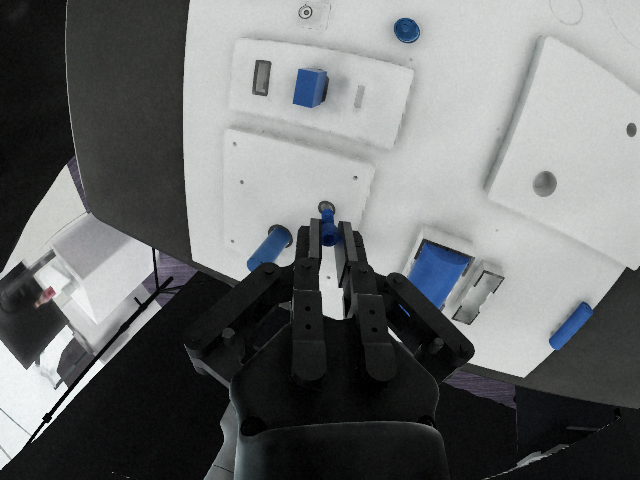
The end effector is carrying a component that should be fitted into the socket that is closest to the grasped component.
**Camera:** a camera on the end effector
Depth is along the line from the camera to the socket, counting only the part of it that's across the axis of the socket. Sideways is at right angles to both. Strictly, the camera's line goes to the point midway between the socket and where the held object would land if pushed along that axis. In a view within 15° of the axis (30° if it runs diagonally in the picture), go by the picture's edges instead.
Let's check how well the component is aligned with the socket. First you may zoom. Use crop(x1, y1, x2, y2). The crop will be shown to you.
crop(290, 160, 390, 260)
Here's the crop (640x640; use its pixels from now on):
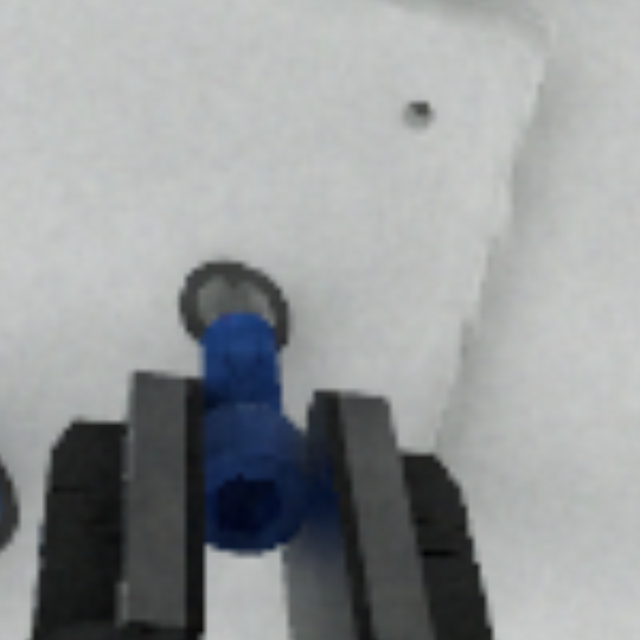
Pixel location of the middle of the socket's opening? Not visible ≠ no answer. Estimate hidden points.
(234, 313)
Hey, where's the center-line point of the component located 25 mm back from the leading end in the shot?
(244, 482)
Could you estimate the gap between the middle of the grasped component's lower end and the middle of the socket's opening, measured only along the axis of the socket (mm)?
4.3 mm
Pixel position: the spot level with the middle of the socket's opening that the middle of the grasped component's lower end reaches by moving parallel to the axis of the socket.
(250, 322)
